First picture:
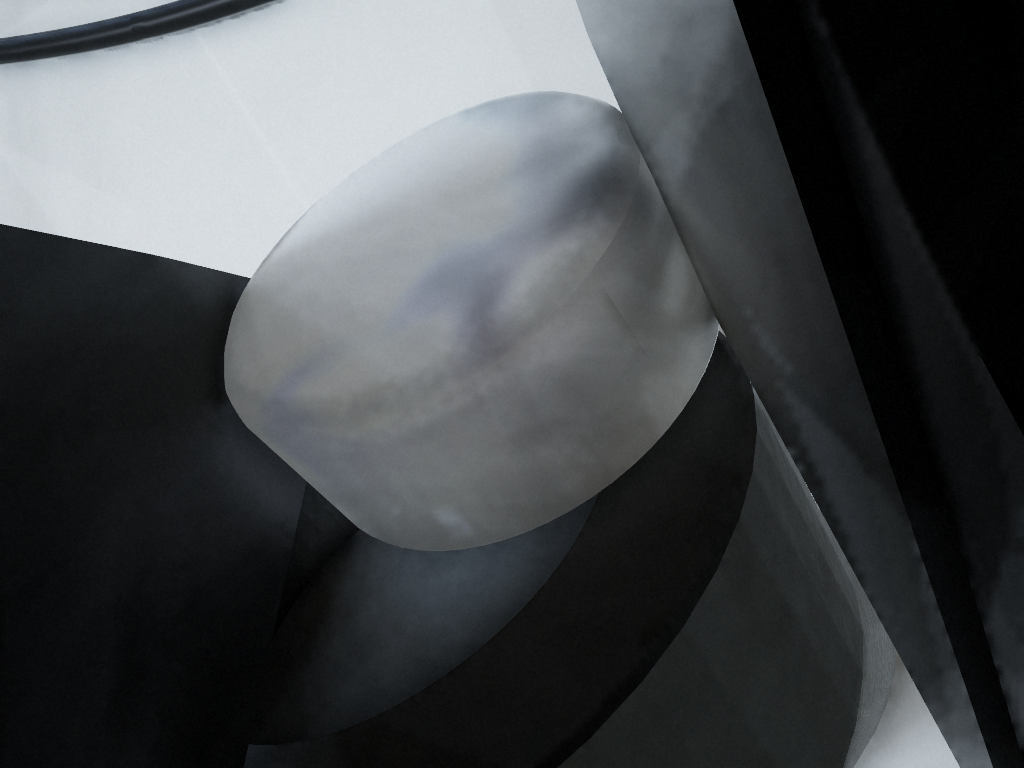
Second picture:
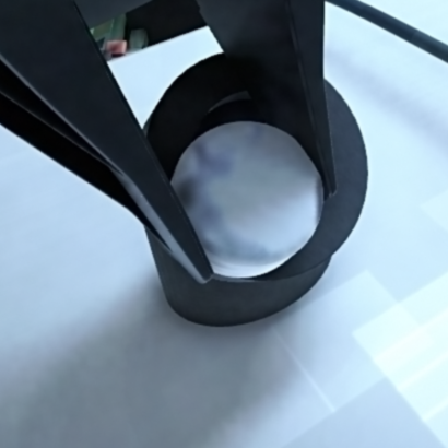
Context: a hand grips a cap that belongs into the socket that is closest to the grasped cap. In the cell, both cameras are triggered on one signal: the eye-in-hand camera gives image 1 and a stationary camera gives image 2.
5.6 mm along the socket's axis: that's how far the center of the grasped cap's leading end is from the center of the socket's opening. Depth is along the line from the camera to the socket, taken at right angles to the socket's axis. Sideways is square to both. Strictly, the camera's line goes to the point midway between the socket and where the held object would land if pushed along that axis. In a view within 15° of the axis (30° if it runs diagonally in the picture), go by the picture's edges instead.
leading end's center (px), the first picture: x=512, y=368
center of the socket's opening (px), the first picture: x=386, y=528
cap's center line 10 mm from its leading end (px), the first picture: x=458, y=295
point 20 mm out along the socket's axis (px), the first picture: x=258, y=372
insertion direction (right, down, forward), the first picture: [0.49, 0.74, 0.45]
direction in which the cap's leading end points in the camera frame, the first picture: [0.48, 0.64, 0.60]
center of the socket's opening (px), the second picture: x=264, y=161
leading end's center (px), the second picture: x=238, y=207
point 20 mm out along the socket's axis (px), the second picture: x=288, y=147
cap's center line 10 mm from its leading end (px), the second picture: x=245, y=197
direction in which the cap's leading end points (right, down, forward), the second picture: [-0.27, 0.32, 0.91]
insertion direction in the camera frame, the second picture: [-0.38, 0.17, 0.91]
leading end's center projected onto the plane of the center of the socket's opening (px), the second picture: x=233, y=210
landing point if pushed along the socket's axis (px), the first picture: x=540, y=411

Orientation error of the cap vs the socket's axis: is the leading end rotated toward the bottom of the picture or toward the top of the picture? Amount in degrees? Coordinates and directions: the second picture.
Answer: down, 10.3 degrees

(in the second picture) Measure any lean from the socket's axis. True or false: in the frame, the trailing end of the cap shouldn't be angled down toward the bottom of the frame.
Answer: False

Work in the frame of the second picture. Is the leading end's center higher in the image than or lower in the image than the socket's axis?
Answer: lower

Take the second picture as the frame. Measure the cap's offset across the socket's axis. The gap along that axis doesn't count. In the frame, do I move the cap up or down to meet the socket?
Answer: up

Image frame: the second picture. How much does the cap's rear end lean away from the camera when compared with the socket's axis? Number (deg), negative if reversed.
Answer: -1.3

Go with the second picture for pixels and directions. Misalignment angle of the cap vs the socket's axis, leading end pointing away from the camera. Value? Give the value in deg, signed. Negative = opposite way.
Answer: +1.3

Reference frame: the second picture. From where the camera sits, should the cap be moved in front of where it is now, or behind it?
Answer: behind
